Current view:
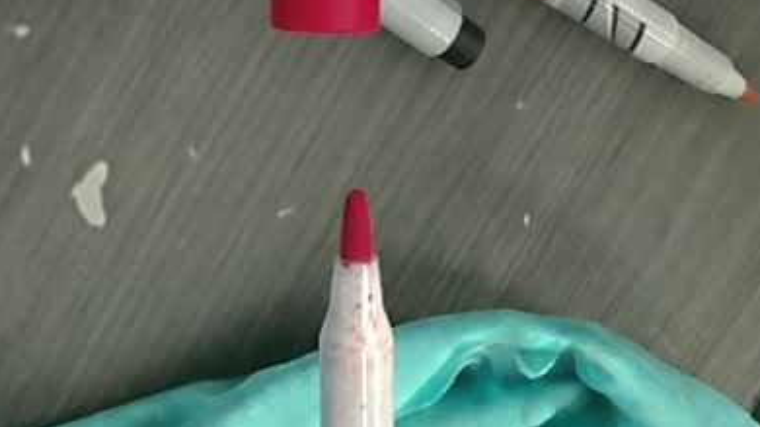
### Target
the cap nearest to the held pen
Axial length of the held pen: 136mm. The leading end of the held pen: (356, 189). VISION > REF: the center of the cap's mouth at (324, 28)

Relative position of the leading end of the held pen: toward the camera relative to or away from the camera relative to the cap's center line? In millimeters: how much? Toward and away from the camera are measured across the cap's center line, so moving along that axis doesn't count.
Can't tell exactly from this view: probably between 8 mm toward and 2 mm away. A closer look or another angle would help.
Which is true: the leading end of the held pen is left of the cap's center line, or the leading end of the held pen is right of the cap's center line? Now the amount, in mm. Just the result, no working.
3 mm right
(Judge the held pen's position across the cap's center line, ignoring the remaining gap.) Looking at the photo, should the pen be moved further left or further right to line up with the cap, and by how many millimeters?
Further left, 3 mm
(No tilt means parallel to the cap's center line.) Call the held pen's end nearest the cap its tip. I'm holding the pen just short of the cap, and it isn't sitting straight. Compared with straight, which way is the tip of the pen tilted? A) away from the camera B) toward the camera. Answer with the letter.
B
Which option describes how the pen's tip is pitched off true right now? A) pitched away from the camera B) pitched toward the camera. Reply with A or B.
B
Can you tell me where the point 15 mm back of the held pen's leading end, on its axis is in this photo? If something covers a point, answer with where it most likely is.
(356, 328)
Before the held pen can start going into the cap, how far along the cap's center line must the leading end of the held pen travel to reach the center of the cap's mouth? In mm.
14 mm
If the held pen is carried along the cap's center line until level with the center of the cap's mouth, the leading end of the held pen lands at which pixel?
(358, 33)
